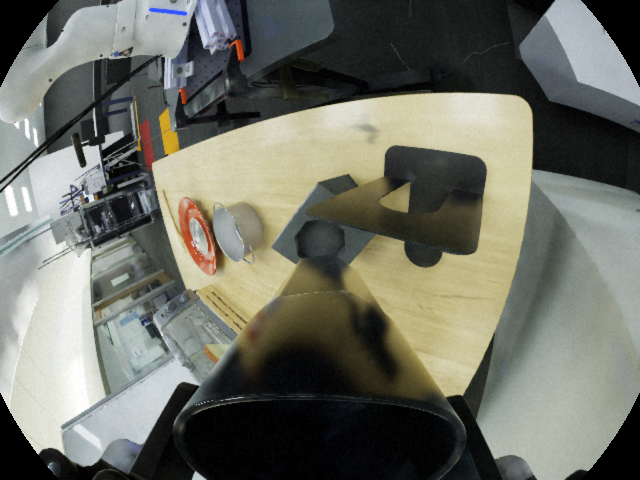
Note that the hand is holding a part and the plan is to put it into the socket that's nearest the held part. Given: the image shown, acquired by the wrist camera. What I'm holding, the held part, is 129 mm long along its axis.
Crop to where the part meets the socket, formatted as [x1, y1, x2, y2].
[100, 110, 470, 480]
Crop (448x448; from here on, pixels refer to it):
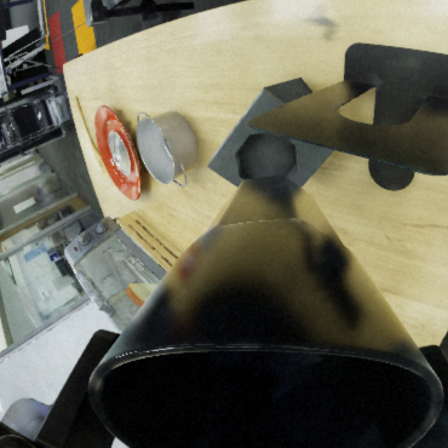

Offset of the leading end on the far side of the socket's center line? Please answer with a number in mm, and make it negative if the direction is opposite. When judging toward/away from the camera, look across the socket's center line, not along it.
-8

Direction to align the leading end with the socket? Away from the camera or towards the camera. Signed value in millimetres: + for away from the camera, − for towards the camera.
8

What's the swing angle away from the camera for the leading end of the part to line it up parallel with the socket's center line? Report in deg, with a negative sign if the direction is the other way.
-10
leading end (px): (270, 219)
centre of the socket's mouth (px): (267, 161)
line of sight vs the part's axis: 24°
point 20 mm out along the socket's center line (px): (267, 171)
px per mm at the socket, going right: 1.1

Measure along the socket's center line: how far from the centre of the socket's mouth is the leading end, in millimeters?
Can't tell exactly from this far: probably 86 to 114 mm. A closer look would help.
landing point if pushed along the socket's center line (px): (269, 153)
